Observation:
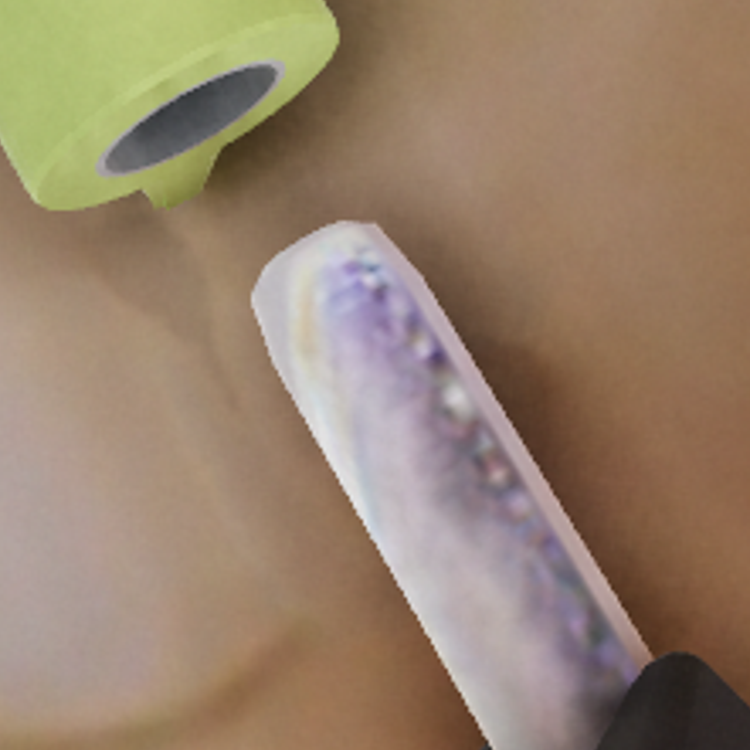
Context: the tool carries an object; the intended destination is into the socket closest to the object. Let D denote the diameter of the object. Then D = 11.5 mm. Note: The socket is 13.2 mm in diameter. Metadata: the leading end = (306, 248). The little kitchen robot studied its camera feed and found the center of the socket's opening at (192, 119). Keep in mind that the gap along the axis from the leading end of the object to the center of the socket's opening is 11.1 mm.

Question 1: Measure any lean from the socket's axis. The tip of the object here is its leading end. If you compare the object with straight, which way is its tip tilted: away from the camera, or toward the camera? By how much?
Away from the camera, 4 degrees
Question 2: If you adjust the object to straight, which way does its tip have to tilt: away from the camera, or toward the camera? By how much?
Toward the camera, 4 degrees
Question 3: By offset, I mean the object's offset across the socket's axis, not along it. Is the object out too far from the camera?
Yes
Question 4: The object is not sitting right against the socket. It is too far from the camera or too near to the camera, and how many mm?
Too far from the camera, by 3 mm.
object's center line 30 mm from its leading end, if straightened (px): (539, 641)
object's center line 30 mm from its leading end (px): (540, 646)
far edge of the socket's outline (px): (205, 139)
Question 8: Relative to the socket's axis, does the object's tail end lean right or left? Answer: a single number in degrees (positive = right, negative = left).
0
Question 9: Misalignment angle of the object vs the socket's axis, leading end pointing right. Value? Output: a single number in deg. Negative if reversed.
0
